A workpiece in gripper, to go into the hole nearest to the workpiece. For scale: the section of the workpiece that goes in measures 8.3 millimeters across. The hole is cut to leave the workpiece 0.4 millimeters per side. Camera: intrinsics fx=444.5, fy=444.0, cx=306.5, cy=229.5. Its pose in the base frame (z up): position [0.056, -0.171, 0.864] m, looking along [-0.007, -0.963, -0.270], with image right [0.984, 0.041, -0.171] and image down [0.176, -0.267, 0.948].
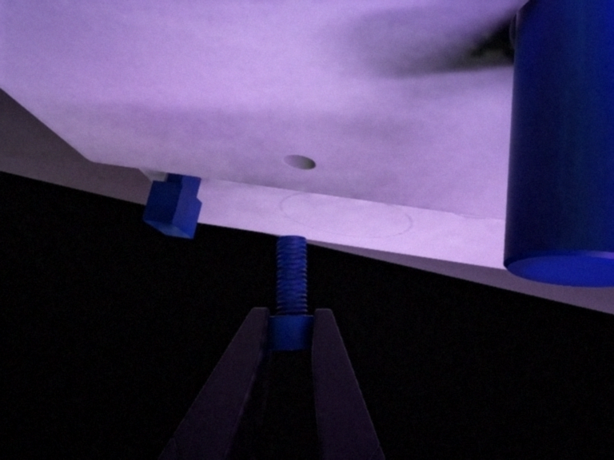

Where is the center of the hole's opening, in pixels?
x=299, y=162
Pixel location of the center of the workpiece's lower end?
x=291, y=239
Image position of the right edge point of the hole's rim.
x=315, y=166
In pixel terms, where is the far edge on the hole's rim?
x=298, y=169
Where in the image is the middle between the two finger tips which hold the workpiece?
x=297, y=312
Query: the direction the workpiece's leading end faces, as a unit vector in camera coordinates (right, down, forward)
[-0.02, -0.97, 0.26]
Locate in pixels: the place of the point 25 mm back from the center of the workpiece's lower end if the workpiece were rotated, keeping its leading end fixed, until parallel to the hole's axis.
x=273, y=334
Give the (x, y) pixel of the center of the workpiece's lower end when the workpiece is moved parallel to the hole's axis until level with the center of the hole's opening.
x=305, y=164
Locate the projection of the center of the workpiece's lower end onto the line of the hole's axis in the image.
x=284, y=237
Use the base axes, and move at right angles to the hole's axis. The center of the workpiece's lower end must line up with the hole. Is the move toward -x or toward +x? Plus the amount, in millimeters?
-x, 2 mm
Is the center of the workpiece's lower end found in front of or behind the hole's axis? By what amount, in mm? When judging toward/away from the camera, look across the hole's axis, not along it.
0 mm
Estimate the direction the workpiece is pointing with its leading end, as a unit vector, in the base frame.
[-0.19, 0.01, -0.98]
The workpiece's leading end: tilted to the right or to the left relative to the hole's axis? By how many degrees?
left, 11°
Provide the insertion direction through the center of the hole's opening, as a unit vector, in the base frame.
[0.00, 0.00, -1.00]
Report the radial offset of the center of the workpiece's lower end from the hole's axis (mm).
2 mm
